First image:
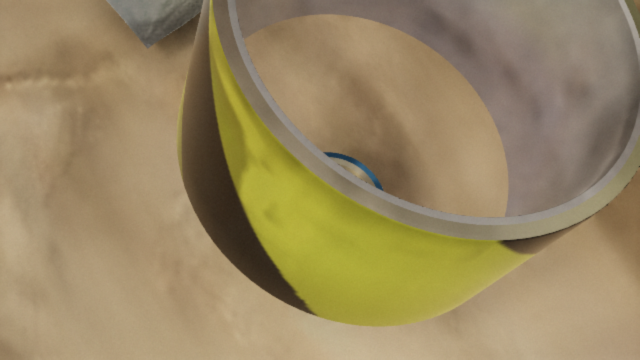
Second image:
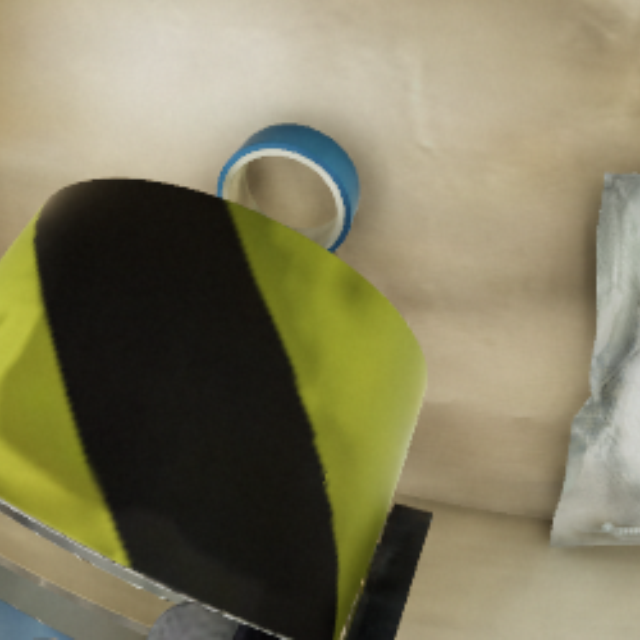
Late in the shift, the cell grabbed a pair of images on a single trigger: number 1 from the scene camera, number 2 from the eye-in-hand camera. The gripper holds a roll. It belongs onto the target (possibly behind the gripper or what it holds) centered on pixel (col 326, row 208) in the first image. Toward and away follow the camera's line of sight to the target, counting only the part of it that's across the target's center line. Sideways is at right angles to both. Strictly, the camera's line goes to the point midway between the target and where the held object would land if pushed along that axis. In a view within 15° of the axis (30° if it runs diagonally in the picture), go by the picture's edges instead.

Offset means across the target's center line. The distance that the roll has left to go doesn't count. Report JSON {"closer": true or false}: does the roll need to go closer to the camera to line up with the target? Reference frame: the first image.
{"closer": true}
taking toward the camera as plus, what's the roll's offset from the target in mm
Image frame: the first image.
-4 mm
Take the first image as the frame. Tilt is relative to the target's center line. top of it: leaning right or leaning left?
right
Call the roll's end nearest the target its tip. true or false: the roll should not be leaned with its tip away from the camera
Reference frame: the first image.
false
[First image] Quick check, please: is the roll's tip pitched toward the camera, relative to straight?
Yes
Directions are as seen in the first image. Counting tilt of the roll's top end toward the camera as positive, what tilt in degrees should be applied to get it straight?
7°
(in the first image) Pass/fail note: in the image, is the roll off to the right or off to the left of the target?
Off to the right
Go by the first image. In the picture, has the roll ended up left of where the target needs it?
No
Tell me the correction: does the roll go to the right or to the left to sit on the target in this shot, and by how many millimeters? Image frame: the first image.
To the left, 7 millimeters
